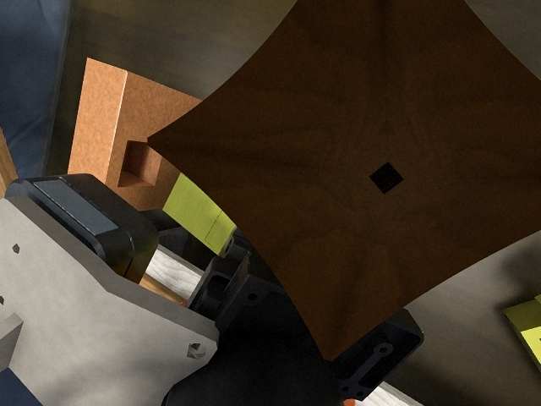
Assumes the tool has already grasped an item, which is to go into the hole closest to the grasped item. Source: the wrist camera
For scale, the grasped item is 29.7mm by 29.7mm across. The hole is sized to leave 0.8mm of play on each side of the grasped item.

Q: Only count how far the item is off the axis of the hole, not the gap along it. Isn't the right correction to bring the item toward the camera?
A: Yes

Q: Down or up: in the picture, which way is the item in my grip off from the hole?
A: down

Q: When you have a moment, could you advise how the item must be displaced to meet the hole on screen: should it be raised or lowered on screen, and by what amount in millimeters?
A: Raised, 2.5 mm

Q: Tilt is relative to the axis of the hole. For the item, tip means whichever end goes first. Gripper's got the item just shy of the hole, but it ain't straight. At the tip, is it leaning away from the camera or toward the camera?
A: Toward

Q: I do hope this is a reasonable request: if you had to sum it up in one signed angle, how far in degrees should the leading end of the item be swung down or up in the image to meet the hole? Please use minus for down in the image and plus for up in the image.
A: -11°

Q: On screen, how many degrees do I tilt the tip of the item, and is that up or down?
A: 11°, down
